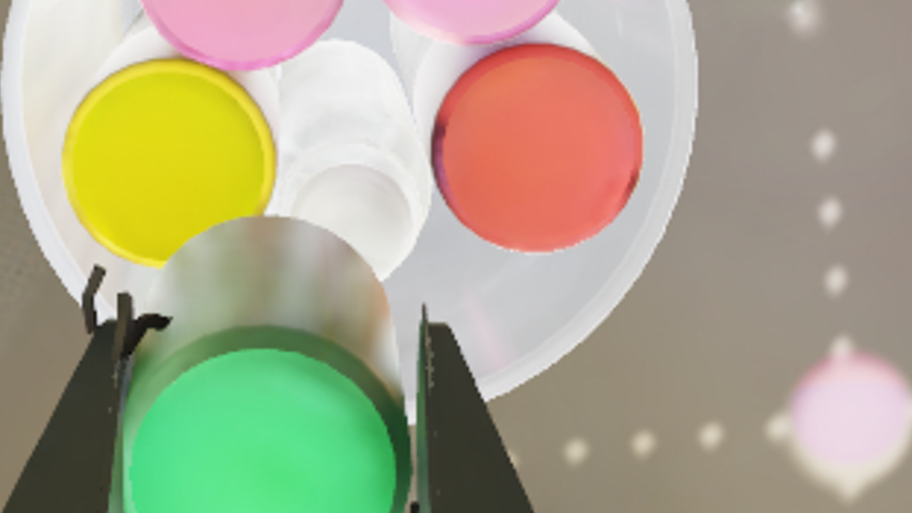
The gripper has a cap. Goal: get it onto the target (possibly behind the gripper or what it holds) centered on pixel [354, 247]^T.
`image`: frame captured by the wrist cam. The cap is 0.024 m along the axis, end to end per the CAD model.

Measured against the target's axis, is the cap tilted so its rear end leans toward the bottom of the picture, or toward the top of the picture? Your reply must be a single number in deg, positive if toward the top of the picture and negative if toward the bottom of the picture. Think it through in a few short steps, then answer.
Leading end at (266, 337)
20 mm back along its center line: (263, 452)
If it were straight, that would be at (264, 432)
The difference has a component of 19.6 px toward the bottom of the picture
At about 17.36 px/mm, that's 19.6 / 17.36 = 1.1 mm
Its rear end leans asin(1.1 / 20) = 3° that way, so its leading end points toward the top of the picture
Answer: -3
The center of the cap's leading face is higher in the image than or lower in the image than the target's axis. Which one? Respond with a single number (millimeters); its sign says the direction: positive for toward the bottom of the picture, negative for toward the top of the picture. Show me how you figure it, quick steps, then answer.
Leading end at (266, 337), target at (354, 247)
Gap along the axis ≈ 34.4 mm
Pushed straight on, it lands at (270, 222)
Its miss has a component of 24.9 px toward the top of the picture
Scale that way ≈ 12.23 px/mm
Offset = 24.9 / 12.23 = 2.0 mm
Answer: -2.0
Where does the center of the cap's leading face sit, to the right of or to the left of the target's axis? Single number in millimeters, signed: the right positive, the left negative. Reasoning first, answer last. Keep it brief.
Leading end at (266, 337), target at (354, 247)
Gap along the axis ≈ 34.4 mm
Pushed straight on, it lands at (270, 222)
Its miss has a component of 84.1 px to the left
Scale that way ≈ 12.51 px/mm
Offset = 84.1 / 12.51 = 6.7 mm
Answer: -6.7
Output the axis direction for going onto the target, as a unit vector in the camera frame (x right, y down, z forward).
[-0.01, -0.15, 0.99]
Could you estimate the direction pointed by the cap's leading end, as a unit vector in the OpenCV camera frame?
[-0.01, -0.20, 0.98]
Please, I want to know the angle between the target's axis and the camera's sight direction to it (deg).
13°
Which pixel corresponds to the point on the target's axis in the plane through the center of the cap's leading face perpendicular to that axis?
(371, 367)
